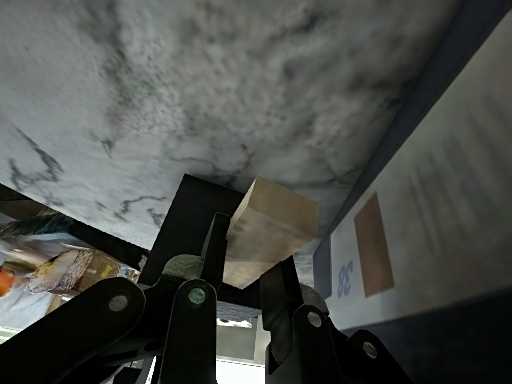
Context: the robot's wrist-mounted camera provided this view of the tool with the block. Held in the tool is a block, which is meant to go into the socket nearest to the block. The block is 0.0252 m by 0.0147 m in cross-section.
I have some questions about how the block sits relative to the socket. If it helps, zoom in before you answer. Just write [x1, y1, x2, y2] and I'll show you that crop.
[160, 170, 310, 320]
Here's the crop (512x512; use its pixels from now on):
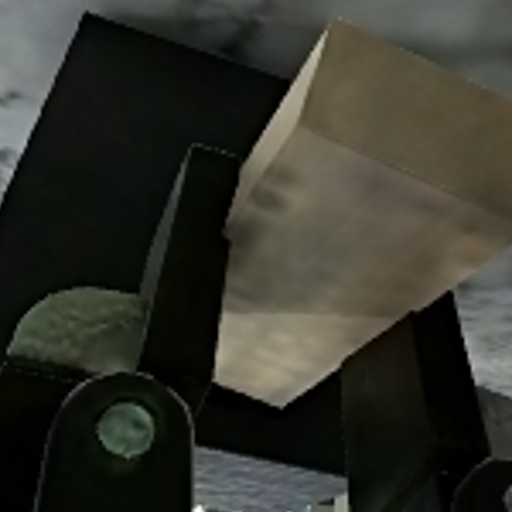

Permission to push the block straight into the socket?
Not yet. Turn the block 8° counterclockwise, as seen from its back end. Then guide it straight in.

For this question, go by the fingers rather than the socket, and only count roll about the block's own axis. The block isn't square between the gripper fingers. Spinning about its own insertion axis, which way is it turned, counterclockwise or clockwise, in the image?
clockwise

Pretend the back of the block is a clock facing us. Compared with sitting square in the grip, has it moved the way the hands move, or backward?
It has moved the way the hands move, 8°.

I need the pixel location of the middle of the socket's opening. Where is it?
(219, 352)

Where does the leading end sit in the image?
(227, 341)

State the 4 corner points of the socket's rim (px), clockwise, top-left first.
(155, 285), (300, 323), (286, 421), (128, 385)

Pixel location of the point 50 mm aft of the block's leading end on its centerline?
(335, 222)

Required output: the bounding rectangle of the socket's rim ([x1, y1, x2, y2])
[128, 285, 300, 421]

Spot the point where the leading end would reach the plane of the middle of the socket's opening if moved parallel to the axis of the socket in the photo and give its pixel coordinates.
(219, 349)

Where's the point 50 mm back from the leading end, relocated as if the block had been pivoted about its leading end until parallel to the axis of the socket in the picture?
(336, 223)

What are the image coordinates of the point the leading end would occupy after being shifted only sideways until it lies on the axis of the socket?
(227, 343)
